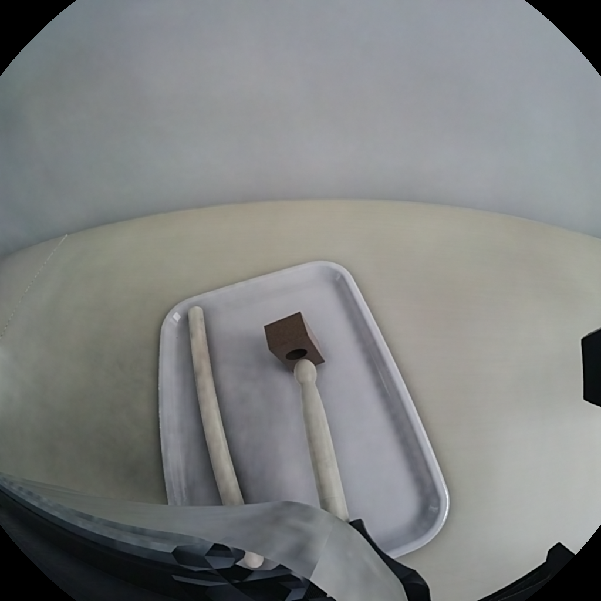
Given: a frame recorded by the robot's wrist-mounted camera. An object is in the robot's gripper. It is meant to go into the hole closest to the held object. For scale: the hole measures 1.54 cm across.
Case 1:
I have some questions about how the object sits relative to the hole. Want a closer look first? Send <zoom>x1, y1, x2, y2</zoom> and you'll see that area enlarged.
<zoom>230, 310, 350, 430</zoom>
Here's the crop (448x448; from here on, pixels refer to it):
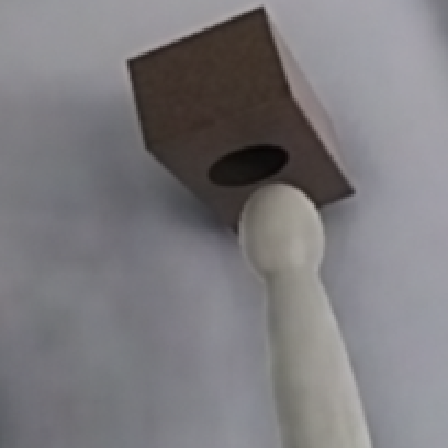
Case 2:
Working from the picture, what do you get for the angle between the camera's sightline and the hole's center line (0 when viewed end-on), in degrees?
64
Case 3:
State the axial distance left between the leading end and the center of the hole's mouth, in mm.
6.6
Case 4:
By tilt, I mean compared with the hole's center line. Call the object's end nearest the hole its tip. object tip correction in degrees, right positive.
-5
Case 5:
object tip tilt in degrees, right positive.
5
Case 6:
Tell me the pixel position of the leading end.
(271, 186)
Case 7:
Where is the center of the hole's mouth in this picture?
(248, 166)
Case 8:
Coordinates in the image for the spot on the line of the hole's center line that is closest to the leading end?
(257, 198)
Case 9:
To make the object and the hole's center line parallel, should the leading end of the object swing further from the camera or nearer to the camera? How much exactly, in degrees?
1° nearer
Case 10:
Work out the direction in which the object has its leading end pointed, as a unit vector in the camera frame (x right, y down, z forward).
[-0.17, -0.76, 0.62]
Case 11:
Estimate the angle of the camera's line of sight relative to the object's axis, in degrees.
65
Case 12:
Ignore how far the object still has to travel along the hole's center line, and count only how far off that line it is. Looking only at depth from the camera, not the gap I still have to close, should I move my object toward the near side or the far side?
Toward the far side.
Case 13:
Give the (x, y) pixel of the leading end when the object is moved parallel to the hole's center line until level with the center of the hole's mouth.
(262, 155)
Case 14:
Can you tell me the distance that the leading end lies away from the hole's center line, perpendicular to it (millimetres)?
4.3
